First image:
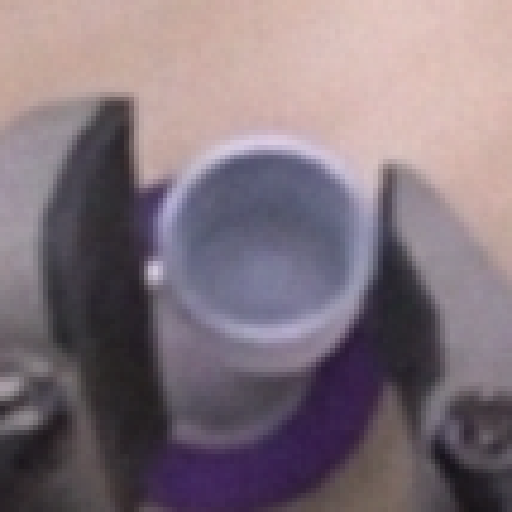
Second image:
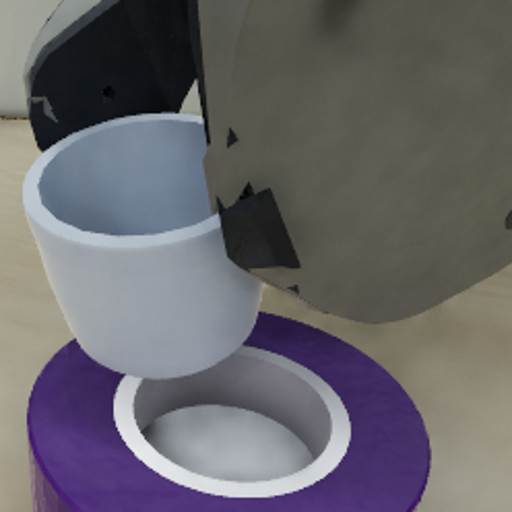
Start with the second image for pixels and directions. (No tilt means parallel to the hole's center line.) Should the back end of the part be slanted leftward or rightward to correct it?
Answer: It should be slanted rightward.
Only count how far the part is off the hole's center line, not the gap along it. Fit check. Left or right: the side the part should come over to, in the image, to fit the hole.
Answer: Right
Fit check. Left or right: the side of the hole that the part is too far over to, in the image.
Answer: Left
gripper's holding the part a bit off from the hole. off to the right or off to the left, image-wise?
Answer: to the left
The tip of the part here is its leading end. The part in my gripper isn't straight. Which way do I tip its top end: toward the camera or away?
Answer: Away from the camera.
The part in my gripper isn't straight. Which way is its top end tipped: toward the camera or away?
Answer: Toward the camera.
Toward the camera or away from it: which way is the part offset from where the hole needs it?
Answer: Away
